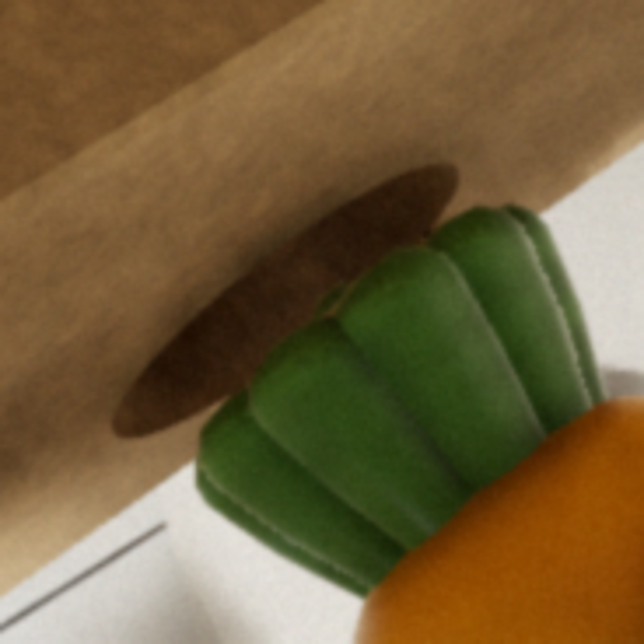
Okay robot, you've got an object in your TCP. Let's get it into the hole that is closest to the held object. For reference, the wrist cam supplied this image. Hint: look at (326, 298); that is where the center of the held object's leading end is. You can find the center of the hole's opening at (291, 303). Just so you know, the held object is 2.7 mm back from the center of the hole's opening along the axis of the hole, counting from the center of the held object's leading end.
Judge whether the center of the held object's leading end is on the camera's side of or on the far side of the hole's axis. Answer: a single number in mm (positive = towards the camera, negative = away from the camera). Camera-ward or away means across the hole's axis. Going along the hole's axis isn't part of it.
6.2
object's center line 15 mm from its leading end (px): (455, 462)
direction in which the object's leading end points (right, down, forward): [-0.62, -0.74, 0.26]
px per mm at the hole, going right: 13.2
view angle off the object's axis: 79°
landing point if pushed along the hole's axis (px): (304, 270)
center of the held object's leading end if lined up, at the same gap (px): (312, 330)
